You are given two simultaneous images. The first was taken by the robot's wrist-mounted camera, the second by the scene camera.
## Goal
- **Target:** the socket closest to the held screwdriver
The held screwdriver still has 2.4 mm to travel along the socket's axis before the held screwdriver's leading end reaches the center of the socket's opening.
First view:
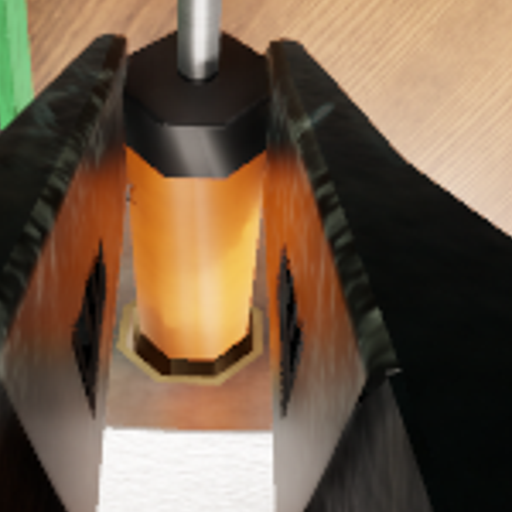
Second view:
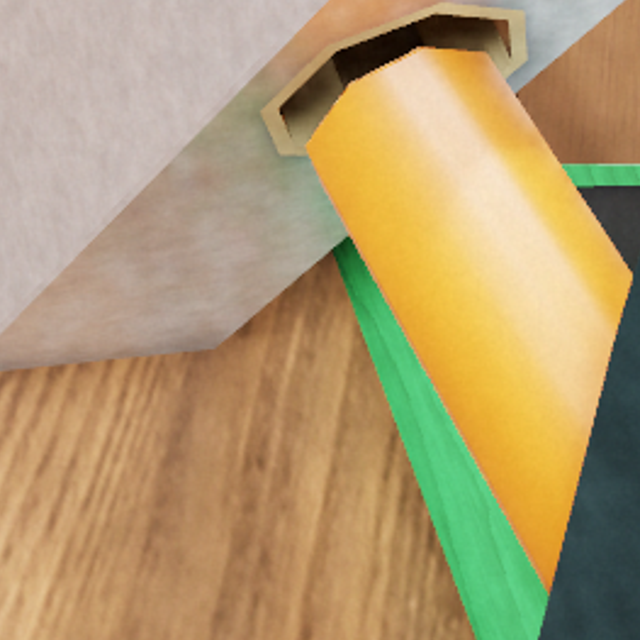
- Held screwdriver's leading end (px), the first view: (193, 318)
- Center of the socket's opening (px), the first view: (190, 330)
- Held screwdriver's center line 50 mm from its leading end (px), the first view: (197, 127)
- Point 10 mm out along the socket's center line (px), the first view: (191, 293)
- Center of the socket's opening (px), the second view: (399, 84)
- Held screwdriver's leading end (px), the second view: (398, 112)
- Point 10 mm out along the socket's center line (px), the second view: (438, 180)
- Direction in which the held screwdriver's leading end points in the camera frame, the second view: [-0.47, -0.73, 0.49]
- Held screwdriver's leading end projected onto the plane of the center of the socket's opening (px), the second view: (389, 90)
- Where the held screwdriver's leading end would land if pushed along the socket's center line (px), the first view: (193, 326)
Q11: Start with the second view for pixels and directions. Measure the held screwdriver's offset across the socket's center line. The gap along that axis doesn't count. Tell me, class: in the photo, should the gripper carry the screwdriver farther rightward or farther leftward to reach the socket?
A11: It should carry it farther rightward.
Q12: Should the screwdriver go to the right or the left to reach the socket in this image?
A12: The right
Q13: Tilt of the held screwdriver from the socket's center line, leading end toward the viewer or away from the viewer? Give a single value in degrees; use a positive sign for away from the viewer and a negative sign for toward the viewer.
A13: 8
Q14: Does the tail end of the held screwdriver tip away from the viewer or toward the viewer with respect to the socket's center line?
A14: Toward
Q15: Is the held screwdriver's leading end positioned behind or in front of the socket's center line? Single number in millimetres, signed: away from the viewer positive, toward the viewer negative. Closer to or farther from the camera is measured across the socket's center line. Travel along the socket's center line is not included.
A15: 0.3
